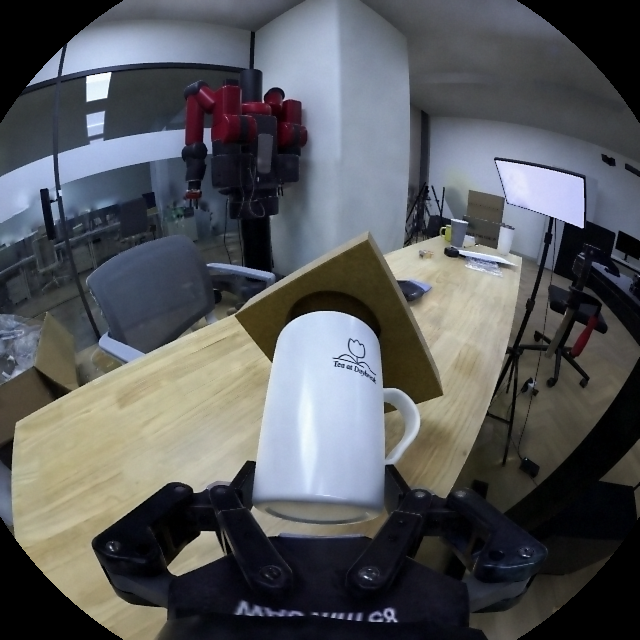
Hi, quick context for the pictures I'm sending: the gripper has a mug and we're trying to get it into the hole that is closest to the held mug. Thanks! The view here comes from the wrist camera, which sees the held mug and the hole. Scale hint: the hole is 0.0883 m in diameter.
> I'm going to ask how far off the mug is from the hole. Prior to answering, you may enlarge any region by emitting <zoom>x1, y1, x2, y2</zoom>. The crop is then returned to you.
<zoom>120, 190, 490, 560</zoom>
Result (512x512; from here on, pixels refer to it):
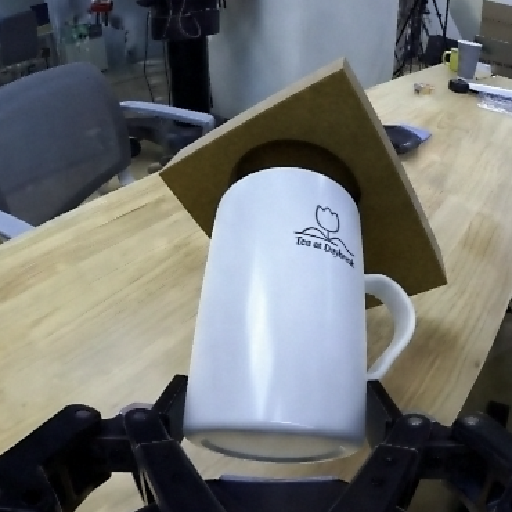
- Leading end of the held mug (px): (287, 225)
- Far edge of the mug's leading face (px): (273, 270)
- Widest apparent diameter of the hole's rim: 136 px
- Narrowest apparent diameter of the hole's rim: 111 px
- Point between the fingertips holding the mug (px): (277, 392)
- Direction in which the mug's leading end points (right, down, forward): [0.06, -0.58, 0.81]
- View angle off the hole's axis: 35°
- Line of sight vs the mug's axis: 43°
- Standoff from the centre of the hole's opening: 25 mm
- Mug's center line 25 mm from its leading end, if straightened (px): (279, 253)
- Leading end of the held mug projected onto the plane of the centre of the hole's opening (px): (294, 202)
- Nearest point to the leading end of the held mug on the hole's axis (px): (286, 224)
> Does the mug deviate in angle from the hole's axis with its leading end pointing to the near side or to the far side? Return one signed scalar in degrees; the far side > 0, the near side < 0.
-3
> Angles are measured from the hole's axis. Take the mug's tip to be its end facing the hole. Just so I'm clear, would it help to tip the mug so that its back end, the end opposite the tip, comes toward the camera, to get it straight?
Yes
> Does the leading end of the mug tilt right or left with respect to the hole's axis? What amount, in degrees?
Left, 9°
